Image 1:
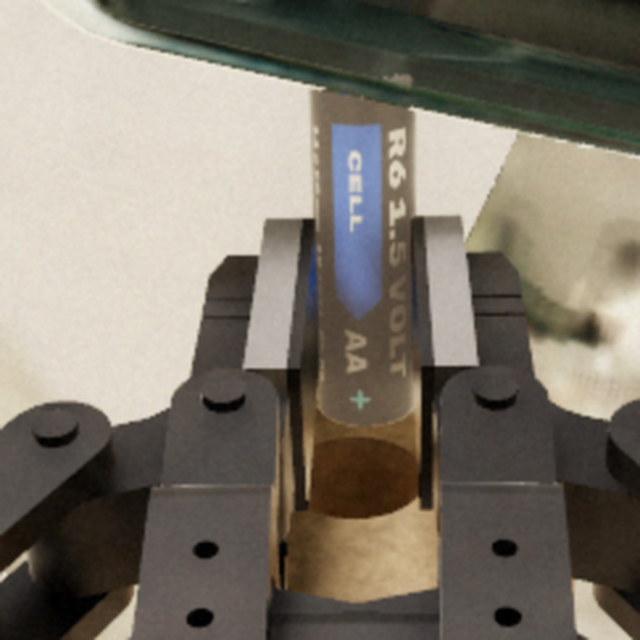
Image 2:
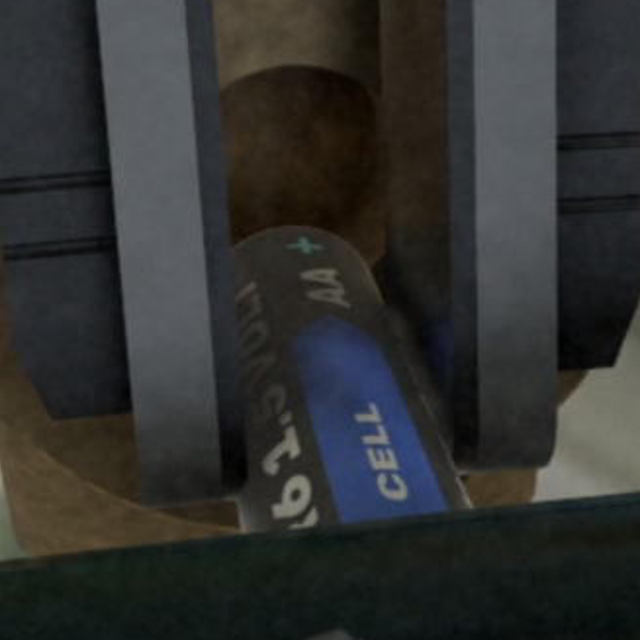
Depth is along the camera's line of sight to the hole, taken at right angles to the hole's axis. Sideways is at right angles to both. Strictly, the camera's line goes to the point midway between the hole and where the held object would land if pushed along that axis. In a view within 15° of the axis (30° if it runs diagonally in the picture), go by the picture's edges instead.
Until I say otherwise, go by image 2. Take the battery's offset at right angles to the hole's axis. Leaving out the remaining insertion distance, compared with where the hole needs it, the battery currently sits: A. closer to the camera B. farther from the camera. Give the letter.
B

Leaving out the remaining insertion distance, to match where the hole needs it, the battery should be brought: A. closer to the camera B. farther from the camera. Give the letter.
A

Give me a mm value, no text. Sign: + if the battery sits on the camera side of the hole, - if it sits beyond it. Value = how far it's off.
-7

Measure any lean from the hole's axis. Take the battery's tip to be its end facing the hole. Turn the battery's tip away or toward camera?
away

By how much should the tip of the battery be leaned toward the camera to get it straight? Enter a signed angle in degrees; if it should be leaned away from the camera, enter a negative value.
-7°

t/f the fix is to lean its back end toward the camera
true

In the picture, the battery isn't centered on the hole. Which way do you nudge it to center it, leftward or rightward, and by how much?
Rightward, 4 mm

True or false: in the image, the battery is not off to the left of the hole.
False
